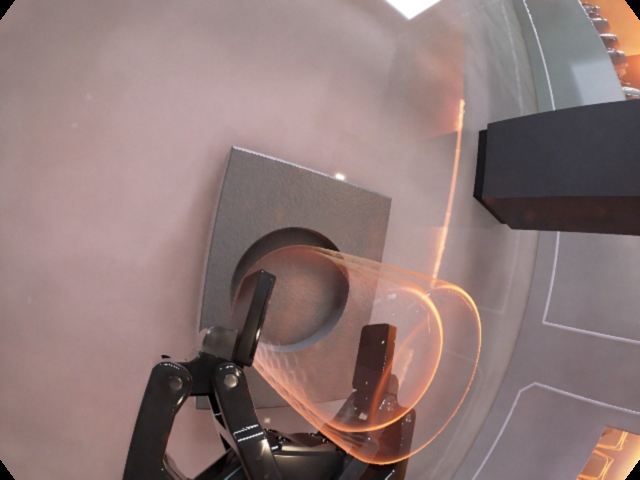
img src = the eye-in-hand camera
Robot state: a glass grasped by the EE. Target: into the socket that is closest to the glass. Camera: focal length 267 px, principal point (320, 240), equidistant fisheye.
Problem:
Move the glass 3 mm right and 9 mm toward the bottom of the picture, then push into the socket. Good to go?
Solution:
No. That move goes the wrong way. Swing the glass's back end 2.4° toward the bottom of the picture, pivoting on its leading end. Move the glass 3 mm right and 9 mm toward the top of the picture. Then guide it straight in.
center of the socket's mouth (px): (295, 292)
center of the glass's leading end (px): (298, 313)
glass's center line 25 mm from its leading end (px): (320, 325)
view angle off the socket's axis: 27.1°
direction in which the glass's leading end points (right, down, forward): [-0.49, -0.01, 0.87]
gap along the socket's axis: 13 mm
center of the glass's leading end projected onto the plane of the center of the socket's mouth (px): (290, 306)
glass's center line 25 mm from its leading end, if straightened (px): (319, 327)
